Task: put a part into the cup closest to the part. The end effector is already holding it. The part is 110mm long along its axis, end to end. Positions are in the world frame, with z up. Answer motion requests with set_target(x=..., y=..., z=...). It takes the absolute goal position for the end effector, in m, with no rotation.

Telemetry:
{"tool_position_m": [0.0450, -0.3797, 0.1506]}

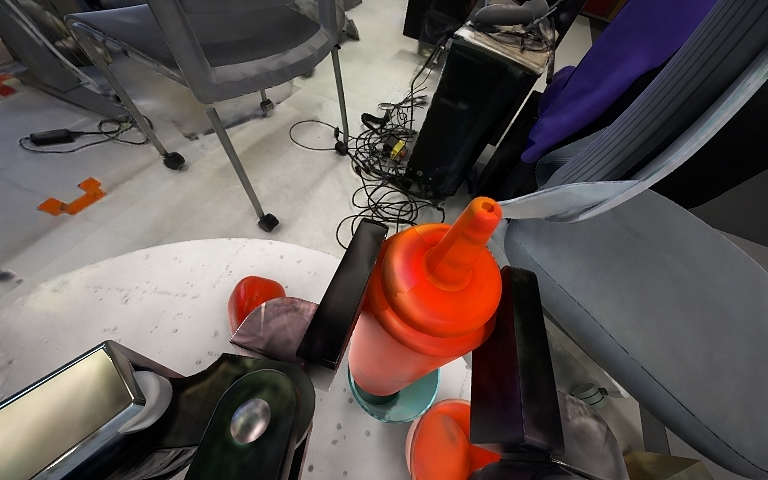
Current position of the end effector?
[0.0450, -0.3797, 0.1506]
